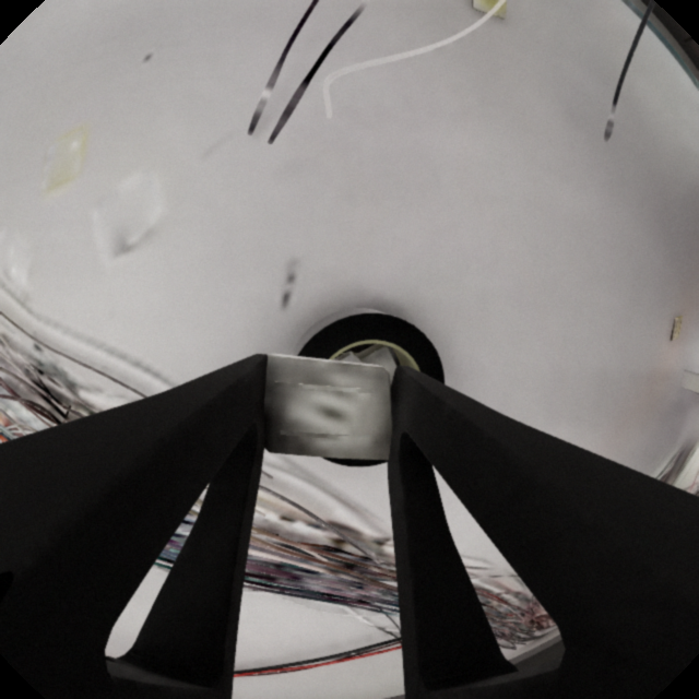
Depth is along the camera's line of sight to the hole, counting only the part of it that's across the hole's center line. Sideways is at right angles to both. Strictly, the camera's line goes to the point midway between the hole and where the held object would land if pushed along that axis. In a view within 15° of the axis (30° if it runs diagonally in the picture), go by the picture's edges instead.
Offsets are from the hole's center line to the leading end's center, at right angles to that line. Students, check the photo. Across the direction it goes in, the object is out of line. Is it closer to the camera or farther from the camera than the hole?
Closer

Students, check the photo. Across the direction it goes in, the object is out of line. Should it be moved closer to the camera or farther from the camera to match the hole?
Farther

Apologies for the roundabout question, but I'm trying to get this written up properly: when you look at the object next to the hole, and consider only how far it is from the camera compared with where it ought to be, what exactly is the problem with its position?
It's too close to the camera

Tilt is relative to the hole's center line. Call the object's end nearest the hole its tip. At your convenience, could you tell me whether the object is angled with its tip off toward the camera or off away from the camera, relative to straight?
Away

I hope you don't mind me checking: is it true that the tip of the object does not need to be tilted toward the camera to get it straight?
No

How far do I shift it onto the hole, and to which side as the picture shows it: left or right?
11 mm to the right

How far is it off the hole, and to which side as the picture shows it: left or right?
11 mm to the left

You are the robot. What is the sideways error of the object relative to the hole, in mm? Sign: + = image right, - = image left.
-11 mm
